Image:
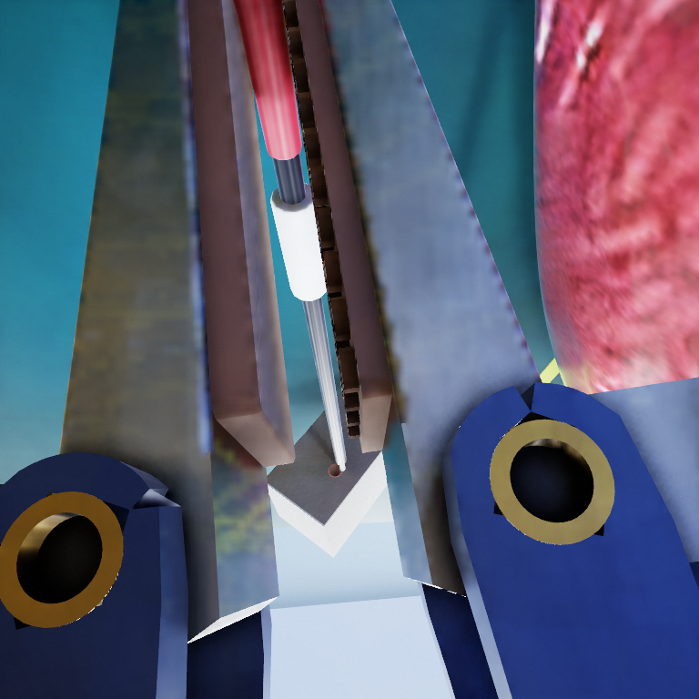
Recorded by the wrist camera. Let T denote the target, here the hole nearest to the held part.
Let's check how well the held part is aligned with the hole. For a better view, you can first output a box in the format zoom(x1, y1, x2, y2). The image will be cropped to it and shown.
zoom(280, 420, 380, 520)
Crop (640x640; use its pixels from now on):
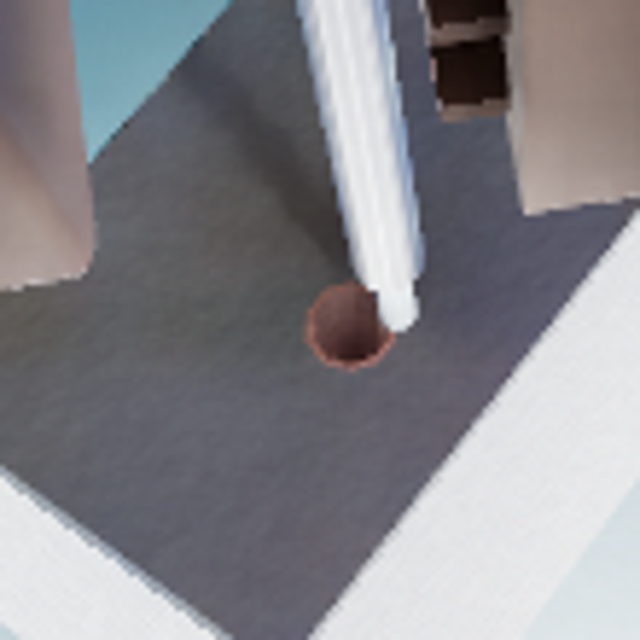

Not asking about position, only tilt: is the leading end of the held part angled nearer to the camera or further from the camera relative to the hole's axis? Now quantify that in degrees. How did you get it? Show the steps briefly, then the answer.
If it were straight, the held part would be seen about 26° from end-on
It's seen about 18° from end-on
Its tail end leans 26 - 18 = 8° nearer to the camera, so its leading end points further from the camera
Answer: further, 8°
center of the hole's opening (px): [351, 325]
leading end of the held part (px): [397, 311]
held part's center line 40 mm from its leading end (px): [354, 72]
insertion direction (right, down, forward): [0.07, 0.61, 0.79]
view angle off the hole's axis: 25°
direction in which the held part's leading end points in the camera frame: [0.04, 0.50, 0.87]
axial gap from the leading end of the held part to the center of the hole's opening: 1.1 mm
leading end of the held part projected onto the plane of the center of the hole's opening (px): [399, 319]
